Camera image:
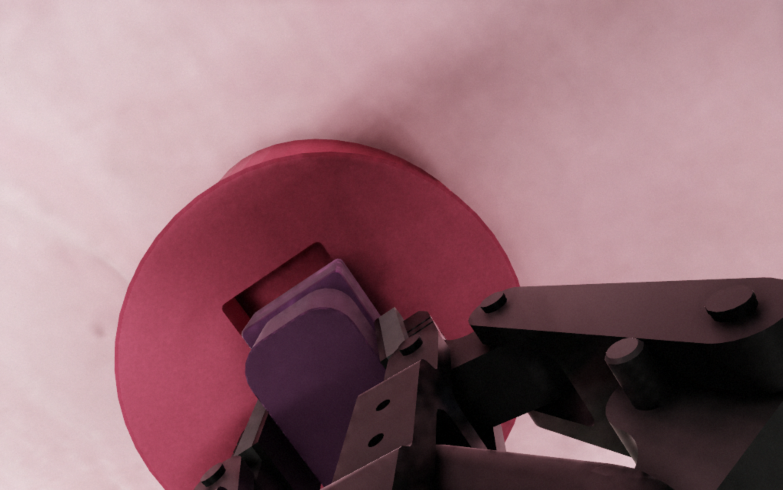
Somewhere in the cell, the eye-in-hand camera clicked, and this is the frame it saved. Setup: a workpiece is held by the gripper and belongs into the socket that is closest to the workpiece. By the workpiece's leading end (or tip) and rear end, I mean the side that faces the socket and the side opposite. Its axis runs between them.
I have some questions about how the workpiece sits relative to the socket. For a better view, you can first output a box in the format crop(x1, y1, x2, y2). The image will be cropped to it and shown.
crop(170, 10, 650, 490)
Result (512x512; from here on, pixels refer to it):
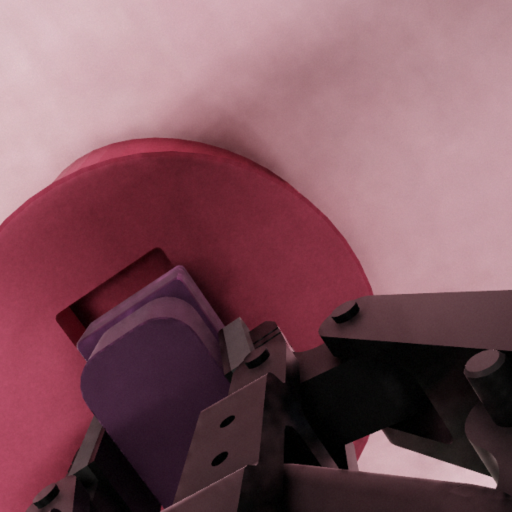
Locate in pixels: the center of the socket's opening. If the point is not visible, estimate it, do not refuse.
(174, 374)
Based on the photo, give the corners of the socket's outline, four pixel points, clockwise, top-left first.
(53, 316), (158, 244), (286, 428), (188, 497)
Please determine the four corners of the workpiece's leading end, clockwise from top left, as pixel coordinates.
(86, 325), (181, 262), (302, 439), (212, 498)
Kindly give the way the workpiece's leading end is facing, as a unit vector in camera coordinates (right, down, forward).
[-0.06, -0.14, 0.99]
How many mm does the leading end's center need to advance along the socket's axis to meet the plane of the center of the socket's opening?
2.8 mm
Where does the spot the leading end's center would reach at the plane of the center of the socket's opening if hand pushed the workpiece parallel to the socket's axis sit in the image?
(196, 380)
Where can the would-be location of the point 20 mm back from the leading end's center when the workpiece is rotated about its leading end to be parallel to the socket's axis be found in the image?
(203, 409)
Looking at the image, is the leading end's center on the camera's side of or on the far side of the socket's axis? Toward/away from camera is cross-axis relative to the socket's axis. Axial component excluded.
far side
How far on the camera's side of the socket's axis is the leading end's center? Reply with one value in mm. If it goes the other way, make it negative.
-3.2
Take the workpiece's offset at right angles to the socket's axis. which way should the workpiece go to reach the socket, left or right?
left
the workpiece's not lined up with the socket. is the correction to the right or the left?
to the left
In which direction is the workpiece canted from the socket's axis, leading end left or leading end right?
right
